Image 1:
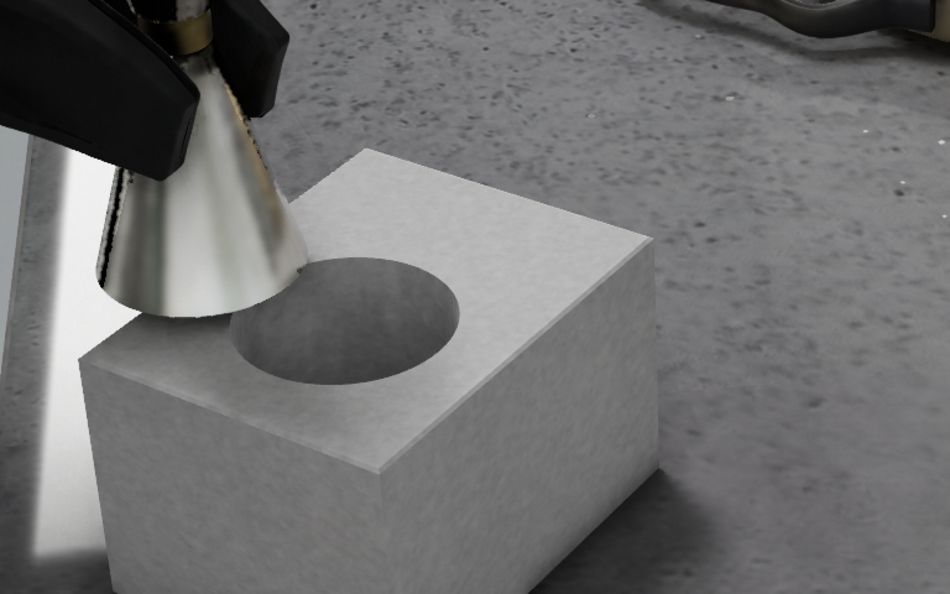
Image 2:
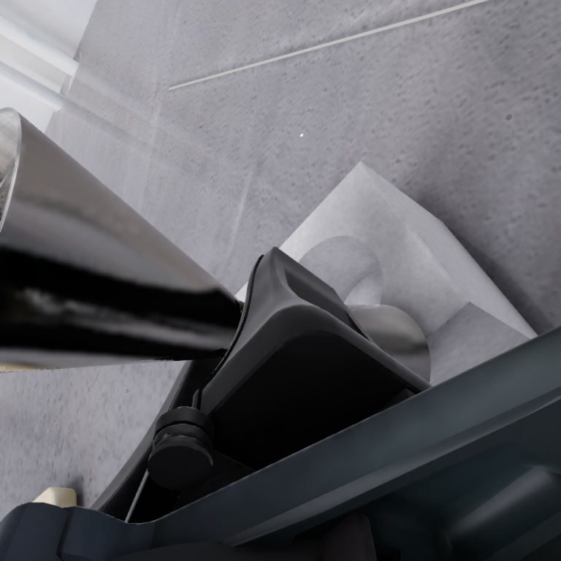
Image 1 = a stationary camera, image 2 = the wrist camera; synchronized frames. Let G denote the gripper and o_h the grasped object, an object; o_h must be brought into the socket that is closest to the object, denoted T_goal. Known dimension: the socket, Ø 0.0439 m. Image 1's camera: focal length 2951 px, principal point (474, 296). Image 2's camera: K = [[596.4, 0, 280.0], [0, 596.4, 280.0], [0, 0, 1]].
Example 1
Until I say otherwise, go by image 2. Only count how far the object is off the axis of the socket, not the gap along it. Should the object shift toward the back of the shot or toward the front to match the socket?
Toward the back

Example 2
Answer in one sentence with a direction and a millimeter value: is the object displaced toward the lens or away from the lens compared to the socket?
It is displaced 29.7 mm toward the lens.

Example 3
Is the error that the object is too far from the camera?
No

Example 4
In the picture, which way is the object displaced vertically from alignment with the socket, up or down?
Down

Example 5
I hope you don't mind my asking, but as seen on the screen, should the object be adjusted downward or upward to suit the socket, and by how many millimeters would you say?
Upward, 16.7 mm
